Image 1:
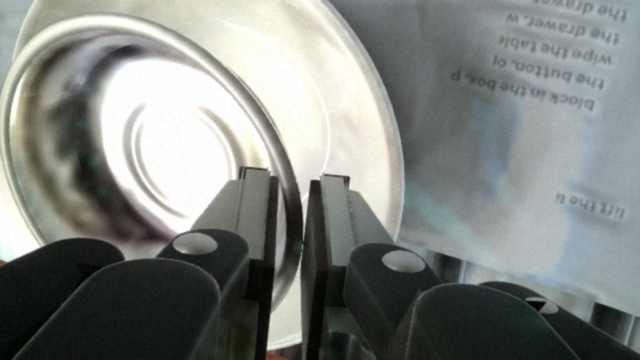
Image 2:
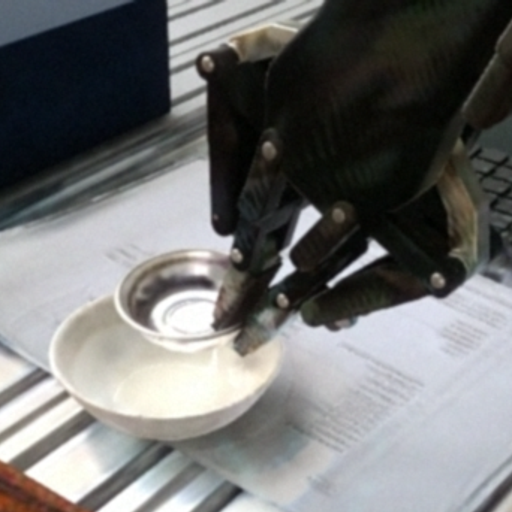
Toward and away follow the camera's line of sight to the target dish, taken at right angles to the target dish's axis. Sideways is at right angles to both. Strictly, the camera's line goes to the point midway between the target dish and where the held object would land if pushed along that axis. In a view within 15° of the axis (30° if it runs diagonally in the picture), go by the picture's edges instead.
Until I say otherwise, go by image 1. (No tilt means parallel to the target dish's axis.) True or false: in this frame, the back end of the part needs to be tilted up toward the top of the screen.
True

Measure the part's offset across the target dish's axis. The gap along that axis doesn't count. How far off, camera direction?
12 mm too close to the camera.

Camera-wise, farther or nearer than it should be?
Nearer

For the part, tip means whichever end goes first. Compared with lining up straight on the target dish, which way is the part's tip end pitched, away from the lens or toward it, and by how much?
Toward the lens, 3°

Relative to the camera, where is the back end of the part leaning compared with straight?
Away from the camera
